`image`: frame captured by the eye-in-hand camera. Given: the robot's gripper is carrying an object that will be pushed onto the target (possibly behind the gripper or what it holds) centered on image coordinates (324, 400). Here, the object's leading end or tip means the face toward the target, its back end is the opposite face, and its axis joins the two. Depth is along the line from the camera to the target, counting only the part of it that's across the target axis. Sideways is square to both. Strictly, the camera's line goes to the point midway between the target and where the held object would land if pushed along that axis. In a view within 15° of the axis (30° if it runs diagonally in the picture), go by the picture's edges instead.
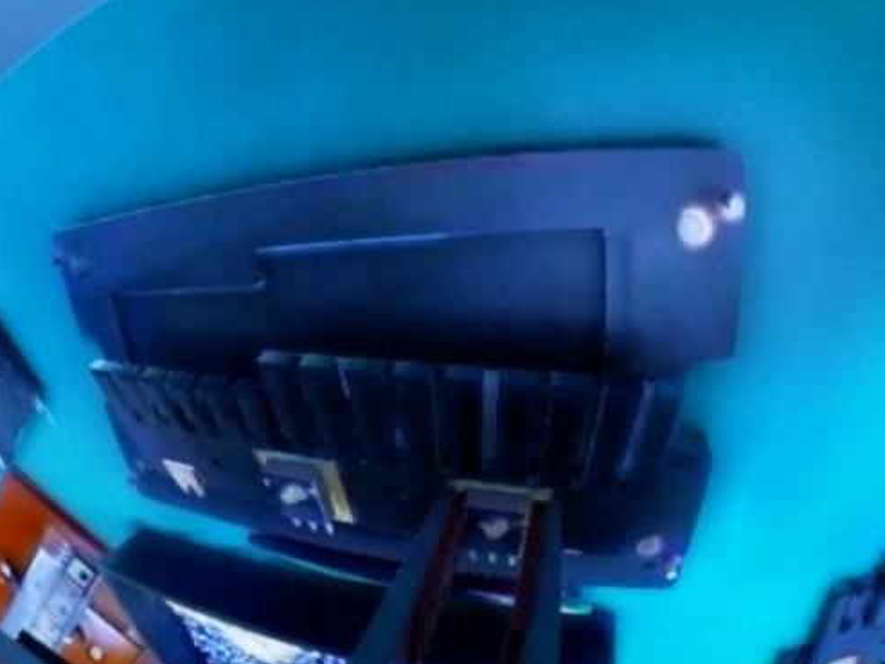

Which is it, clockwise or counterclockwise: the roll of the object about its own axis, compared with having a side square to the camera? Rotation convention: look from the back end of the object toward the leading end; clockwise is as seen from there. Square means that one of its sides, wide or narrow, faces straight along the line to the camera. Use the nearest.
counterclockwise
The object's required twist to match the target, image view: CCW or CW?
CCW
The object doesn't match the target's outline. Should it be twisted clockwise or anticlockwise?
anticlockwise
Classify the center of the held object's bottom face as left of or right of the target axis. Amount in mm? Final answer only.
right, 11.5 mm
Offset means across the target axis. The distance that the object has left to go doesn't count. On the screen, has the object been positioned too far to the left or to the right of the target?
It has been positioned too far to the right.
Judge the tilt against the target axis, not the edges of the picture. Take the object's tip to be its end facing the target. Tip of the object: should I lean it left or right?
Right.
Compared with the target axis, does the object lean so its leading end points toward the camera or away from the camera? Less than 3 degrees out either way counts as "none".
toward
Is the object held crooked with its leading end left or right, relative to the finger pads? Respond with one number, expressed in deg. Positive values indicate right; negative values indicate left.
0
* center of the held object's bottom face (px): (338, 450)
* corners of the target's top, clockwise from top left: (50, 232), (744, 147), (674, 590), (139, 496)
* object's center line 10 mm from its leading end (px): (324, 480)
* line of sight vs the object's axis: 55 degrees
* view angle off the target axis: 41 degrees
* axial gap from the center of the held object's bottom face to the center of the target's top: 13.4 mm
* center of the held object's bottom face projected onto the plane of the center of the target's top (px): (358, 424)
